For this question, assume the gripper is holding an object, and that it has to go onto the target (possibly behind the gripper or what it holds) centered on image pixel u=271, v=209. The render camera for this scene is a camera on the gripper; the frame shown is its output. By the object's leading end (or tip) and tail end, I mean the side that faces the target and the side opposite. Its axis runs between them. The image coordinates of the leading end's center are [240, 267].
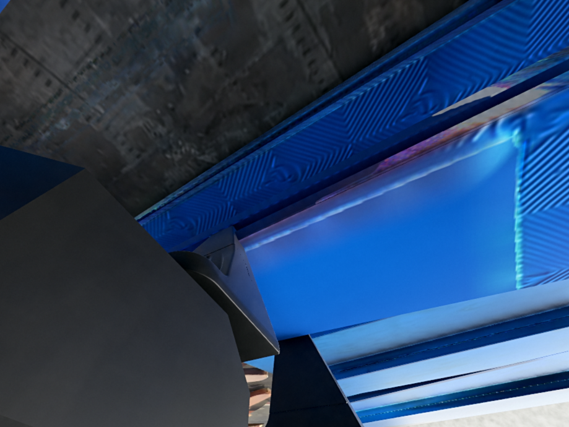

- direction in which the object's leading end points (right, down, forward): [0.07, -0.61, 0.79]
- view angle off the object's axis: 45°
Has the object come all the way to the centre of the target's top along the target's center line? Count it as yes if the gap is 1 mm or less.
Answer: no
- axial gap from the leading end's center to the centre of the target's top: 24.9 mm
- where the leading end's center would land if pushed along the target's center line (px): [240, 237]
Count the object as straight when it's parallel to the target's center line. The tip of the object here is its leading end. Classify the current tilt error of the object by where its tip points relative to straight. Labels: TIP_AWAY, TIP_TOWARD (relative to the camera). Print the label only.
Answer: TIP_AWAY
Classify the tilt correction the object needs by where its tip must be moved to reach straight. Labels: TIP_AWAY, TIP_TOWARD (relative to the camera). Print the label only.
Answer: TIP_TOWARD
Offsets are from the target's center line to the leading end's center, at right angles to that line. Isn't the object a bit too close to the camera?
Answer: No
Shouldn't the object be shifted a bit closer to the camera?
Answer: Yes
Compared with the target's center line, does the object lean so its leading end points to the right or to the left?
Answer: right
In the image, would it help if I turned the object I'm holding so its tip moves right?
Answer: No
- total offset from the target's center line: 28.2 mm
